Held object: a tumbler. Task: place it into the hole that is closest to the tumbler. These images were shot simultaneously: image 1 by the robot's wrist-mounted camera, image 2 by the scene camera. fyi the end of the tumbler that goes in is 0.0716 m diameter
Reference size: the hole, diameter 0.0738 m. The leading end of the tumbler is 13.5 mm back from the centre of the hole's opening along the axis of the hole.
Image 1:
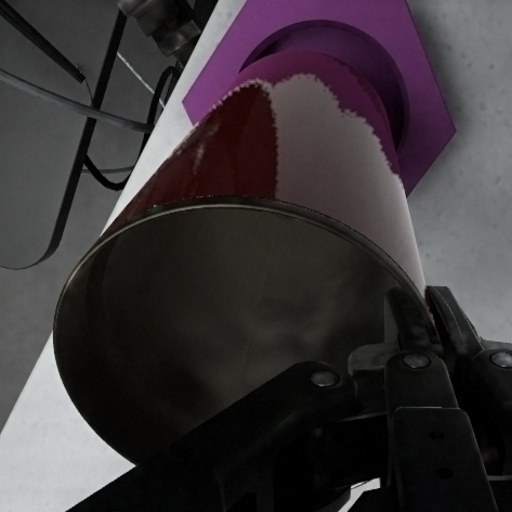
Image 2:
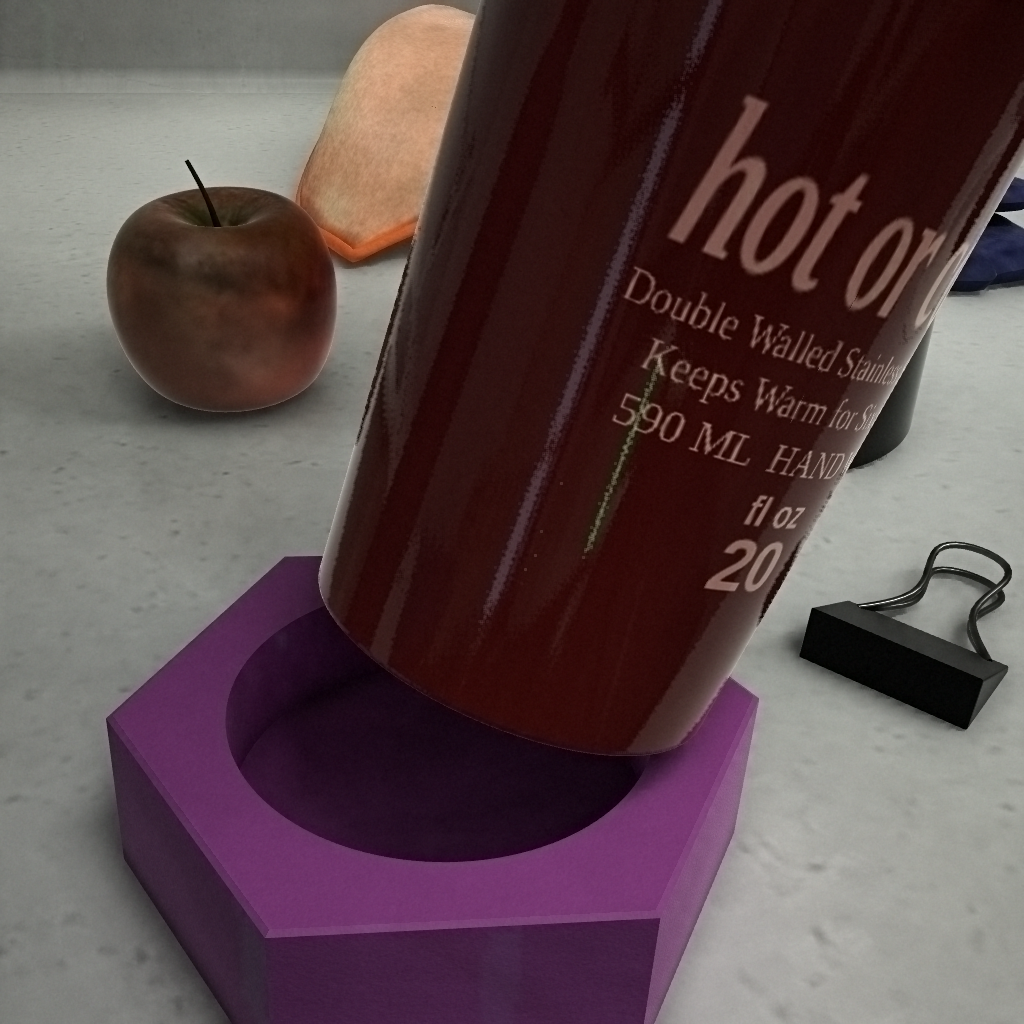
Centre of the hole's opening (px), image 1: (319, 116)
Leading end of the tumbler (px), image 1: (302, 140)
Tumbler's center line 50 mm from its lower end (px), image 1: (288, 197)
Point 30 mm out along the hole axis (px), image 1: (318, 114)
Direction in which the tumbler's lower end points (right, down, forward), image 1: [0.08, -0.58, 0.81]
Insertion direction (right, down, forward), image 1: [0.02, -0.25, 0.97]
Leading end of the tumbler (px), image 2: (511, 640)
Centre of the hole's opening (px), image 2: (442, 705)
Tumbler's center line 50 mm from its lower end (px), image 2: (624, 370)
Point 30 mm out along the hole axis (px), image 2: (447, 560)
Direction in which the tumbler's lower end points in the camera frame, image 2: [-0.36, 0.88, 0.30]
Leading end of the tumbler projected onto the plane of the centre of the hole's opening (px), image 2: (507, 703)
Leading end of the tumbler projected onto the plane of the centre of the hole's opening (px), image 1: (303, 139)
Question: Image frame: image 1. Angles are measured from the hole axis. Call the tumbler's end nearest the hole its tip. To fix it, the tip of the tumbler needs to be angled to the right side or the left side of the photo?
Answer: It needs to be angled to the left side.
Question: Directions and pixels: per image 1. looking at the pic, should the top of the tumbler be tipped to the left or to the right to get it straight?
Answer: right
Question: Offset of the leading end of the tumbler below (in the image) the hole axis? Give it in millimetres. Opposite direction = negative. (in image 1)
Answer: 9
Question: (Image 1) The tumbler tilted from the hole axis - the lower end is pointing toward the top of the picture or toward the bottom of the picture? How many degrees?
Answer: Up, 21 degrees
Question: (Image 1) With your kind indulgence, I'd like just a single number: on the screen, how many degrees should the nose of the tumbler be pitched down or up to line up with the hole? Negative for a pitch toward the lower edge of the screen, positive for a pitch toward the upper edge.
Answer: -21°
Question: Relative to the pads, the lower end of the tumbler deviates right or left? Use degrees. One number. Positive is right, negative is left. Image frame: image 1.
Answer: 6
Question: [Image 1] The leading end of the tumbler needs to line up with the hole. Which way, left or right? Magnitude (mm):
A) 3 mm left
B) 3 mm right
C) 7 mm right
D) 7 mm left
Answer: C
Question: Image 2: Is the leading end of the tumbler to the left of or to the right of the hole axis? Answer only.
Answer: Right
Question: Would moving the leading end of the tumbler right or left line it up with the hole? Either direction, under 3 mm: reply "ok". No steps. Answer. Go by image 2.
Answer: Left
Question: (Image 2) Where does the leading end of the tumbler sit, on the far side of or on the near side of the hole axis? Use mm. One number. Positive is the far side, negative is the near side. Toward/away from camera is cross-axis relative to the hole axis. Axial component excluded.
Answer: 1
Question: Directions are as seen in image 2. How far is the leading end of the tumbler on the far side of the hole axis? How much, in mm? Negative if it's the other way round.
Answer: 1
